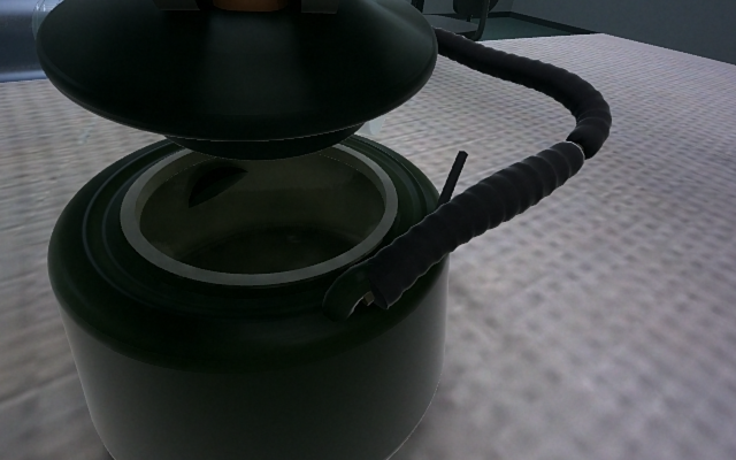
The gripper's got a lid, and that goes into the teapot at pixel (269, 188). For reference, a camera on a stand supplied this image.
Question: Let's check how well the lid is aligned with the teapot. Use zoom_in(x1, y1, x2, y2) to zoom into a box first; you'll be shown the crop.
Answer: zoom_in(20, 0, 450, 430)
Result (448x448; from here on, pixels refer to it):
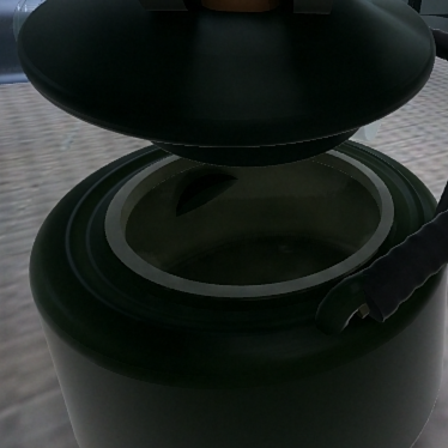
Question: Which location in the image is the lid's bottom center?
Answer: [256, 96]
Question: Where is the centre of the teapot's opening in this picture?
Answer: [260, 196]
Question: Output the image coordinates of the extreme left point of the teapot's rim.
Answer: [121, 204]
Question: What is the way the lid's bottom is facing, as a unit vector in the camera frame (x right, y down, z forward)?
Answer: [-0.09, 0.66, 0.75]
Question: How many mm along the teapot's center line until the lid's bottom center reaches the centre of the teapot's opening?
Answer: 21.8 mm
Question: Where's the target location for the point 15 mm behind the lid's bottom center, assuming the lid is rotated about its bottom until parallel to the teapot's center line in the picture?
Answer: [247, 2]
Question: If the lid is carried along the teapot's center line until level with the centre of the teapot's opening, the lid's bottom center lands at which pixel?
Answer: [264, 196]
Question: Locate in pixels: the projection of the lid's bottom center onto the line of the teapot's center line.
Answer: [250, 96]
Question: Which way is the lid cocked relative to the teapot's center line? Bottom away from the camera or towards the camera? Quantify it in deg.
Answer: Away, 10 degrees
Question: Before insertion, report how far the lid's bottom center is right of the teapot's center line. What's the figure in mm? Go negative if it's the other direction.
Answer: 1.0
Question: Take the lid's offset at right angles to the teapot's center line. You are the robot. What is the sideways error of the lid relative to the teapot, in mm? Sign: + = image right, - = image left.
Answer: +1.0 mm
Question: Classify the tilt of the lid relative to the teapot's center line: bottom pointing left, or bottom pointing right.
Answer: Right
